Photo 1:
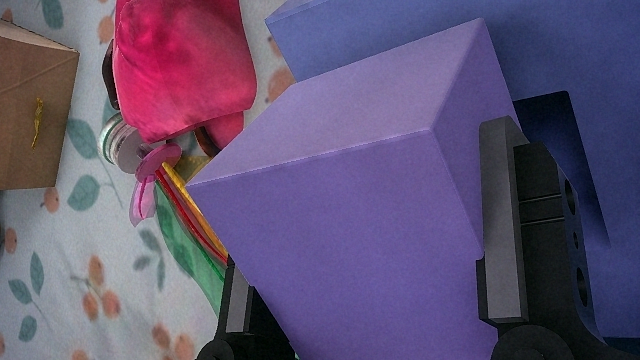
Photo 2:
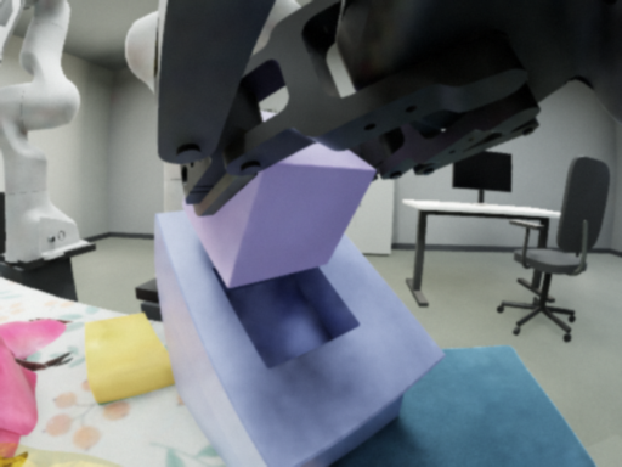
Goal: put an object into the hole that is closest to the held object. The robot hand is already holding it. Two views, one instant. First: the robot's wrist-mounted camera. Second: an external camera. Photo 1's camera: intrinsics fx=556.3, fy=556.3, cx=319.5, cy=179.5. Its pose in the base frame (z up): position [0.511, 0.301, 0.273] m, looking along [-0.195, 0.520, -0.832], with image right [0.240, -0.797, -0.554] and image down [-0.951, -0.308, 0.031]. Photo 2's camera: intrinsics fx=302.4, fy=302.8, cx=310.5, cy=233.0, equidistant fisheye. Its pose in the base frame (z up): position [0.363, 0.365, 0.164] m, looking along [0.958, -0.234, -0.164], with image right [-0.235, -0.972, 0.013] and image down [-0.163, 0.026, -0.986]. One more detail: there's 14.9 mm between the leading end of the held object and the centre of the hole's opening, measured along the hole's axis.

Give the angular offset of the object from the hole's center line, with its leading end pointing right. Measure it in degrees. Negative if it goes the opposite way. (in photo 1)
-0.6
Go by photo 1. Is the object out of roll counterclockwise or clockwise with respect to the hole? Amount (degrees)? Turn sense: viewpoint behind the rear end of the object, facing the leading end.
counterclockwise, 1.3 degrees
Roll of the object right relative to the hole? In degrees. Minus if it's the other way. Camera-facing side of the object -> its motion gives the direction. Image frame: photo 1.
-1.3
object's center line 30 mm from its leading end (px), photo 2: (274, 178)
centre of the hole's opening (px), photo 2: (288, 299)
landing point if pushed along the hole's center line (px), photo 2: (247, 258)
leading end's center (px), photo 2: (254, 236)
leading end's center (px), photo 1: (416, 145)
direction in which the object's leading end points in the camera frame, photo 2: [-0.36, 0.77, 0.52]
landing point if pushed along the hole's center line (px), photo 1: (432, 114)
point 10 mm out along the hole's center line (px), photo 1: (484, 211)
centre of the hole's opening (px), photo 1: (491, 189)
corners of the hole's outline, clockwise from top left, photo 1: (375, 130), (567, 89), (614, 251), (438, 260)
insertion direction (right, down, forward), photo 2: [-0.35, 0.72, 0.59]
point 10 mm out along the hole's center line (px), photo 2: (295, 285)
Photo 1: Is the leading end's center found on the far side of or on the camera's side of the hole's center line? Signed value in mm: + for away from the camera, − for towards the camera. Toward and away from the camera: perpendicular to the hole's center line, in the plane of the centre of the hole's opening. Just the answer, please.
-17.3
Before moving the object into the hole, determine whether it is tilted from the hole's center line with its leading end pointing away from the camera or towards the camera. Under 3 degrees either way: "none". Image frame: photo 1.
away
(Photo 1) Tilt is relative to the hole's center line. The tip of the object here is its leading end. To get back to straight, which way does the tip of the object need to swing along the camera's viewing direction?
Toward the camera
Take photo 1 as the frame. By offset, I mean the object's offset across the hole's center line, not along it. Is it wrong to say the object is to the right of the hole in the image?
Yes
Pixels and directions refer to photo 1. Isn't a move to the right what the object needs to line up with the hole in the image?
Yes
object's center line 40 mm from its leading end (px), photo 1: (366, 242)
